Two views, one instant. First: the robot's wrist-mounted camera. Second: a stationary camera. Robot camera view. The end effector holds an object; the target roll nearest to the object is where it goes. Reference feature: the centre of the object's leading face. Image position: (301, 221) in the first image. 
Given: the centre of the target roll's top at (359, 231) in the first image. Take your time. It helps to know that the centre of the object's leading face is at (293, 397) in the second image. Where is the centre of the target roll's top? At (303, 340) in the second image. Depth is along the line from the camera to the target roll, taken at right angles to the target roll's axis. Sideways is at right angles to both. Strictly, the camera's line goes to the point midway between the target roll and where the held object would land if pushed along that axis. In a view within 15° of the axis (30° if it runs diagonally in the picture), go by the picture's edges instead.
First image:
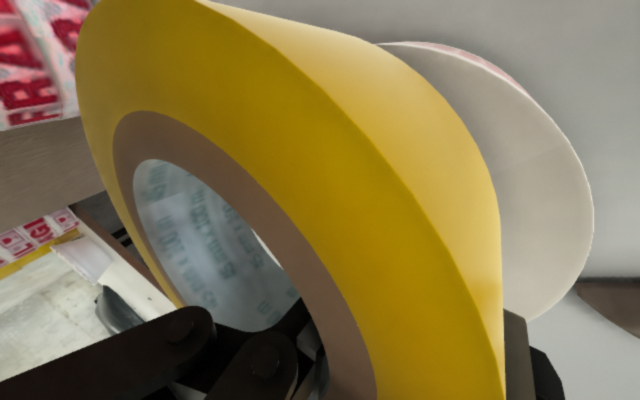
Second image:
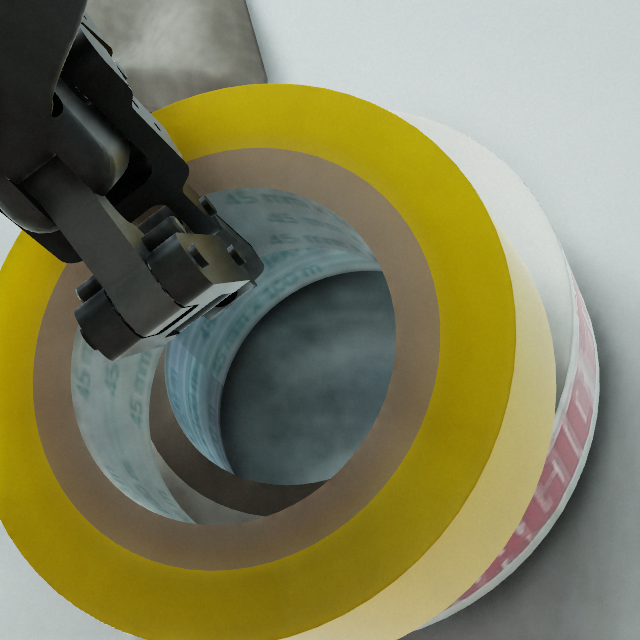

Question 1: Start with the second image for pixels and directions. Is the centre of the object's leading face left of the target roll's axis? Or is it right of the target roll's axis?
Right
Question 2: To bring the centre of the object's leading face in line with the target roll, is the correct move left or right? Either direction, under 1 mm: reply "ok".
Left
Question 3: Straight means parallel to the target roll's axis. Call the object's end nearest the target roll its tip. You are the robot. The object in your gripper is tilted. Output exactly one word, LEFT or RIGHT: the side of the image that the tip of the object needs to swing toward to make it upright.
LEFT
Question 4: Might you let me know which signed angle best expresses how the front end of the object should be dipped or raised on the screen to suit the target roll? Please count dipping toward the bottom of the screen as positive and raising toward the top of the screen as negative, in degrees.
+7°
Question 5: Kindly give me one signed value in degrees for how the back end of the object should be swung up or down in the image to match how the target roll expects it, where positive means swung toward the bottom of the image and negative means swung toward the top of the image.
-7°
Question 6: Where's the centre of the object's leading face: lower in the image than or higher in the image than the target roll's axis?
Lower
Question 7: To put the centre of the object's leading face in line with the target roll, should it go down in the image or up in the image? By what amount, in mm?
Up, 22.4 mm
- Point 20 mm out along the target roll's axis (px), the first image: (341, 262)
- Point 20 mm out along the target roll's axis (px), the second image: (277, 308)
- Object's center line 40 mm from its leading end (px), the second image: (229, 352)
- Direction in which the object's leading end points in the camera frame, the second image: [0.34, 0.29, 0.90]
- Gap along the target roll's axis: 15.6 mm
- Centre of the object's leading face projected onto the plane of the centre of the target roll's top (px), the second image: (313, 419)
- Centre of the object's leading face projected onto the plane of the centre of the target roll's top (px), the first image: (319, 202)
